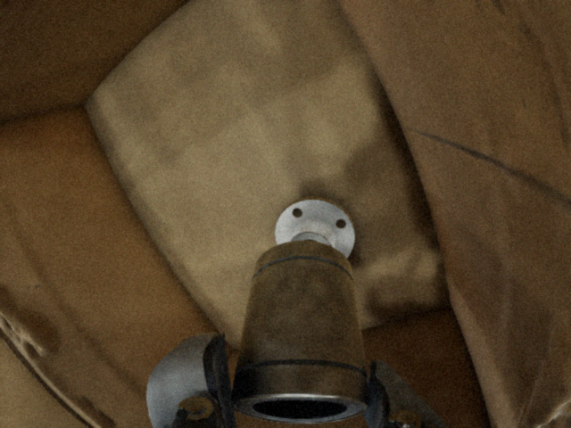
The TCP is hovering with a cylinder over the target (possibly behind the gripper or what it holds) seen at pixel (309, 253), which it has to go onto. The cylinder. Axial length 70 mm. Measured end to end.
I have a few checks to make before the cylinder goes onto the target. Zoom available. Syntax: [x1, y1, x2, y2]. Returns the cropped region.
[100, 98, 430, 428]
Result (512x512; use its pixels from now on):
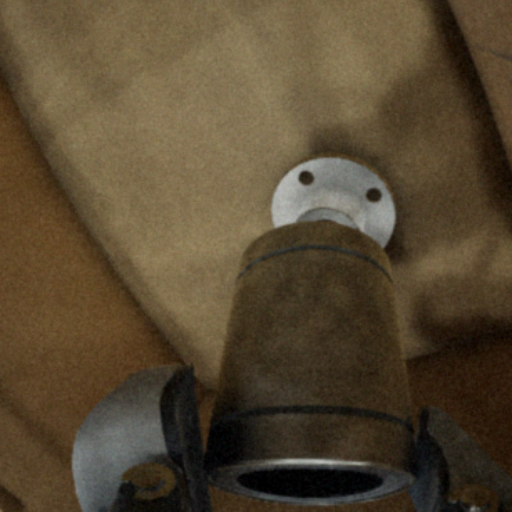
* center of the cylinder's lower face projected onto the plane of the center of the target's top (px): (325, 236)

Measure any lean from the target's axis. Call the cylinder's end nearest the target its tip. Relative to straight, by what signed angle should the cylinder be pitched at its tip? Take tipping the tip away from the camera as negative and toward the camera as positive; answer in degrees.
-10°

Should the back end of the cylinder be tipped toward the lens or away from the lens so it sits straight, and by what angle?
Toward the lens, 10°

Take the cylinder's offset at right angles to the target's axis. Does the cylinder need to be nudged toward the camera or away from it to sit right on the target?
Away from it

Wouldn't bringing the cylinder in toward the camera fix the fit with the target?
No
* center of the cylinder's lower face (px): (314, 277)
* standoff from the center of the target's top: 27.1 mm
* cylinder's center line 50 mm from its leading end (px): (312, 417)
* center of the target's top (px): (325, 240)
